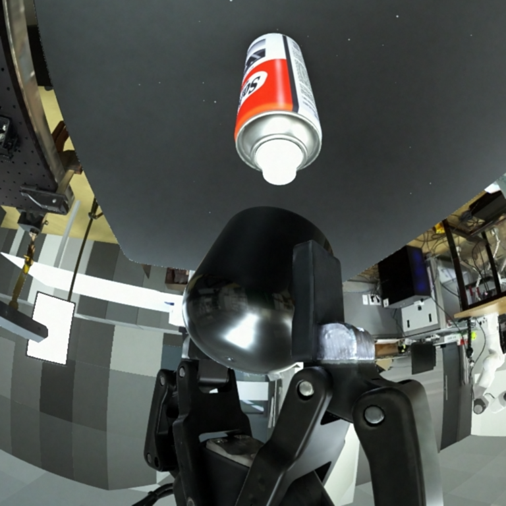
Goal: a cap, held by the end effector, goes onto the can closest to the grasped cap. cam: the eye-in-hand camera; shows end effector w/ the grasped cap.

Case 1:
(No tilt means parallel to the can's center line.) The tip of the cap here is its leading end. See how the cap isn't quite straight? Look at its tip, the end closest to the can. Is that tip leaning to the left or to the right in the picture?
Right

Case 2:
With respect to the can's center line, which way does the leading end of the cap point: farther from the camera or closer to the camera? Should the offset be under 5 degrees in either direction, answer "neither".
Farther

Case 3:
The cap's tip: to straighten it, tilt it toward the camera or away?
Toward, by 22.1°.

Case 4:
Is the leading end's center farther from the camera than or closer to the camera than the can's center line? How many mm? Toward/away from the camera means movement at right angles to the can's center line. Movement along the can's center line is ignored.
Farther, 3.1 mm

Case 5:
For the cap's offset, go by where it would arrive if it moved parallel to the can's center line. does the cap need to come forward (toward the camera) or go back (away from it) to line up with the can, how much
forward, 3.1 mm

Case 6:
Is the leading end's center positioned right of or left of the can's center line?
Left

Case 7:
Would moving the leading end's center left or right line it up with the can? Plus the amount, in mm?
Right, 1.9 mm

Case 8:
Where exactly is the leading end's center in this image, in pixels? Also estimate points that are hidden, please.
(276, 255)

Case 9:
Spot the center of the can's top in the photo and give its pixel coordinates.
(279, 175)

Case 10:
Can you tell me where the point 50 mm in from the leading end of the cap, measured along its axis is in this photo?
(232, 353)

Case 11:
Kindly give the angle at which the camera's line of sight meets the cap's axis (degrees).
46.7 degrees

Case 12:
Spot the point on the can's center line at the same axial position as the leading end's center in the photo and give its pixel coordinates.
(280, 253)

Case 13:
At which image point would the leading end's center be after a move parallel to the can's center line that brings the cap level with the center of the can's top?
(276, 179)
